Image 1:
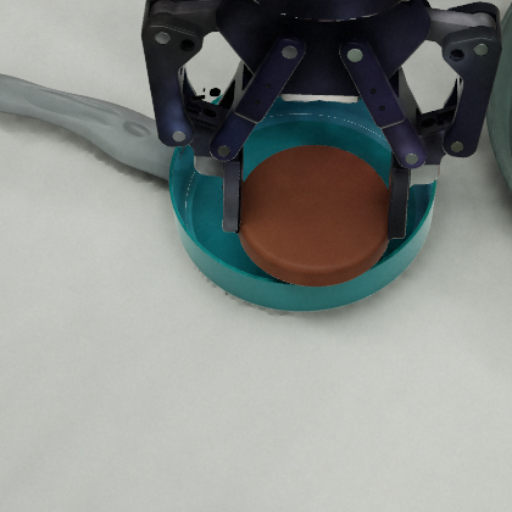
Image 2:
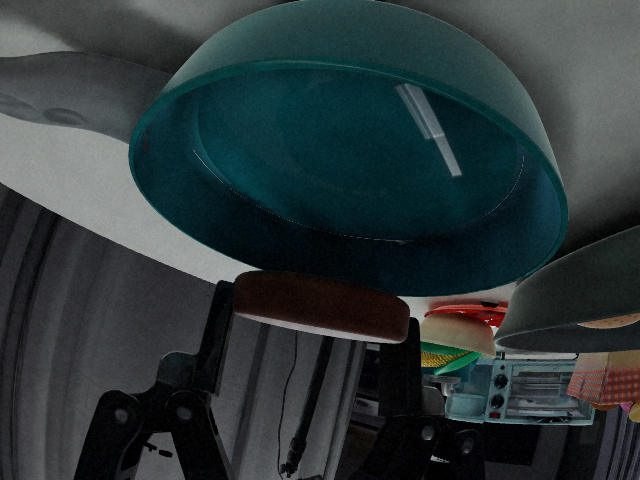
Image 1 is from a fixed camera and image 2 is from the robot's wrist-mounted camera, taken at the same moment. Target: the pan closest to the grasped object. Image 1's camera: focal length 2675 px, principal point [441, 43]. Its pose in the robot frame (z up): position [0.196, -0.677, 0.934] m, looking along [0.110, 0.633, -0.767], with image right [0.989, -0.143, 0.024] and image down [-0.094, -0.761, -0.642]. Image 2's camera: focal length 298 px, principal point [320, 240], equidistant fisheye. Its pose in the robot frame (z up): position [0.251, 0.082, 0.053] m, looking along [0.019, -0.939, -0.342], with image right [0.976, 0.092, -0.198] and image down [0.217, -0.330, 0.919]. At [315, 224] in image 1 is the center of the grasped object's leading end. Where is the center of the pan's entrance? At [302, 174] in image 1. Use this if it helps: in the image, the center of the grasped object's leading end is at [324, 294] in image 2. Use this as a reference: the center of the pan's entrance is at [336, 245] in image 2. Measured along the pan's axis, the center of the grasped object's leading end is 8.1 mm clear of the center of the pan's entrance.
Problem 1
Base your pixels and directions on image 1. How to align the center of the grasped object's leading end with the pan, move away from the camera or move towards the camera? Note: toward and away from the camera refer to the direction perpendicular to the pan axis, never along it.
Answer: Away

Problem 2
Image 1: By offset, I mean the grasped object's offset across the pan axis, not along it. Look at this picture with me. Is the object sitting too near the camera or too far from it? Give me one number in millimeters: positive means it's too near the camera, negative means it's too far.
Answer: +32.1 mm

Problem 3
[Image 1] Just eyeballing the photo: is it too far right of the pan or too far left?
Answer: It's too far right.

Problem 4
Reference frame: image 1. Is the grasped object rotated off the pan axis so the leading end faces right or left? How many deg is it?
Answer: Left, 1 deg

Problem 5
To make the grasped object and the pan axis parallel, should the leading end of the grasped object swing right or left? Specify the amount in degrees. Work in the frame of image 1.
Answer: Right, 1 deg

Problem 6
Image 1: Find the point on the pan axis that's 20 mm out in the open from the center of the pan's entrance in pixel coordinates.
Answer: [302, 145]

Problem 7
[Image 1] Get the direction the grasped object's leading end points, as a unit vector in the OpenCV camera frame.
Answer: [-0.05, 0.64, 0.77]

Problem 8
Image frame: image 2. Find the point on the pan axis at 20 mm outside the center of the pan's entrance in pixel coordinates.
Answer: [321, 319]

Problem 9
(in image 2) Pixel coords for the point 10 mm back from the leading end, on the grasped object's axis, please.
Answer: [319, 321]

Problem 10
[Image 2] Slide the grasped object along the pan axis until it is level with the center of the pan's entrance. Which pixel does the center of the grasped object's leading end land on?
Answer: [328, 274]

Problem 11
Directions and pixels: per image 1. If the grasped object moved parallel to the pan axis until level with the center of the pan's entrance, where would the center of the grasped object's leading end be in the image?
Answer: [315, 235]
